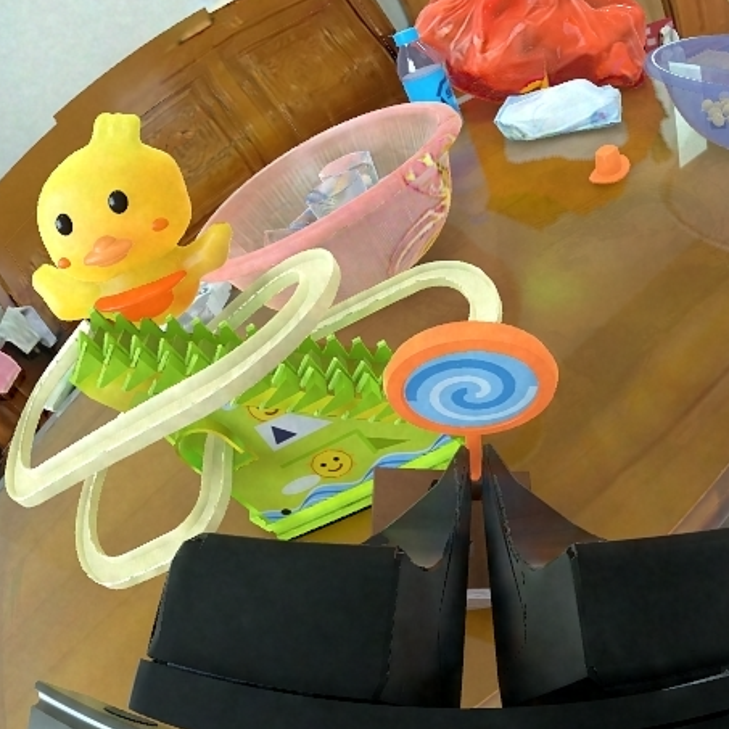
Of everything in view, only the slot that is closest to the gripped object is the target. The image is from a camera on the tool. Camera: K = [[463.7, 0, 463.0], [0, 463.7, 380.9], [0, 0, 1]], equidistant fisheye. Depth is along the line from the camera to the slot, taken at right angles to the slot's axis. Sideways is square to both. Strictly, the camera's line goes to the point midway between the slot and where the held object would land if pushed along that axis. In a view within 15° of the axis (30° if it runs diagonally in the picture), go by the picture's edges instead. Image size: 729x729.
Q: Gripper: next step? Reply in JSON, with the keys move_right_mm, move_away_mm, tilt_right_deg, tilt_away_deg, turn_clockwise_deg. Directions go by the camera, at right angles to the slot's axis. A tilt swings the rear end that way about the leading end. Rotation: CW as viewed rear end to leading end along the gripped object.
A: {"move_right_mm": -0.9, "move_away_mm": -5.6, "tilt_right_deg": 12, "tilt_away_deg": 2, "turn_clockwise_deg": 0}
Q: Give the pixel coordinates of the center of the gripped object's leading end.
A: [474, 475]
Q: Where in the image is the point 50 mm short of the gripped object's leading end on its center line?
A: [471, 395]
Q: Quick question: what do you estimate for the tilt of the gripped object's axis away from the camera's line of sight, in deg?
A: 24°
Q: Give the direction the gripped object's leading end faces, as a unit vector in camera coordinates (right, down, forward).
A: [0.04, 0.58, 0.81]
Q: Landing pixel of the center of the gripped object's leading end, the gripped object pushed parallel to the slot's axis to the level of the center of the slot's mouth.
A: [473, 478]
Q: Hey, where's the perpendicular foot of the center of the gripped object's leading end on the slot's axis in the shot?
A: [464, 487]
